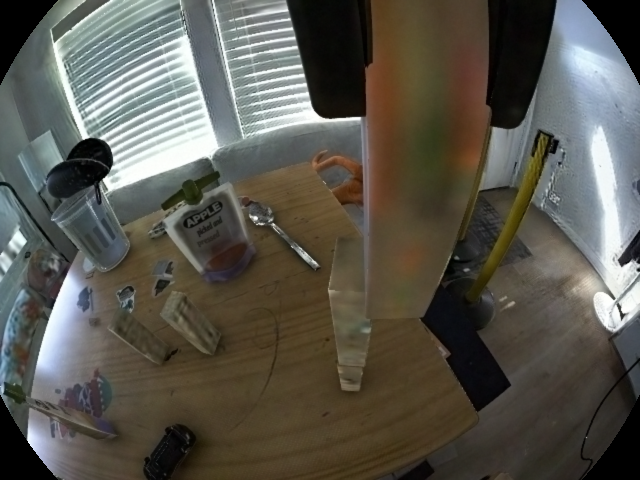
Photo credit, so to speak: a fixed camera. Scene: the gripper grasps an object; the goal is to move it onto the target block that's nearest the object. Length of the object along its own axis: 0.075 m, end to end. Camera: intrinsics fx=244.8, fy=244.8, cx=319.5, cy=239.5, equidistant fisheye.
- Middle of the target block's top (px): [354, 261]
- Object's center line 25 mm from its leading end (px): [402, 206]
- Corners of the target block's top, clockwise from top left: [336, 235], [376, 236], [376, 292], [327, 290]
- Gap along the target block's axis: 8.8 mm
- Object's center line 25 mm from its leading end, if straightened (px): [401, 203]
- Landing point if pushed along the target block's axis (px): [388, 296]
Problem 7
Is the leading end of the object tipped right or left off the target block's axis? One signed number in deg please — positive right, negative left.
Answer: -1
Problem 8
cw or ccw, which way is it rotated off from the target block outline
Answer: ccw
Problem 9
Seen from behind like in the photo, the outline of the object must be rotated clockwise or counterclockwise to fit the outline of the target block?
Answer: clockwise
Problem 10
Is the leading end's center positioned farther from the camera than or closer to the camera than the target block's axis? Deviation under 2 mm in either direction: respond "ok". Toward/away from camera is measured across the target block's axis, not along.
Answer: Closer
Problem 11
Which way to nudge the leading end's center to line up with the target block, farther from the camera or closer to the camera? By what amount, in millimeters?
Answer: 13.4 mm farther
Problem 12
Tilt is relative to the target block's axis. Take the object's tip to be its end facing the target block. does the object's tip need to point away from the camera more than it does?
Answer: no
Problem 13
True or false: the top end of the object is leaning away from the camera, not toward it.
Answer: False
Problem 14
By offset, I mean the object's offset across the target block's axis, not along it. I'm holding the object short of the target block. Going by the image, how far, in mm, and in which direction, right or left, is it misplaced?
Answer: 11.7 mm, right
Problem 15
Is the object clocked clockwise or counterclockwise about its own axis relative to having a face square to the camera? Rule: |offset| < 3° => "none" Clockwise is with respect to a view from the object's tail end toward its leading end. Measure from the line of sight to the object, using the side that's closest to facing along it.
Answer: Counterclockwise
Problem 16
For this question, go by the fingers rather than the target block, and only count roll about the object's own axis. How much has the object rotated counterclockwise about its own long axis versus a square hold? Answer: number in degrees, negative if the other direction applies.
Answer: 3
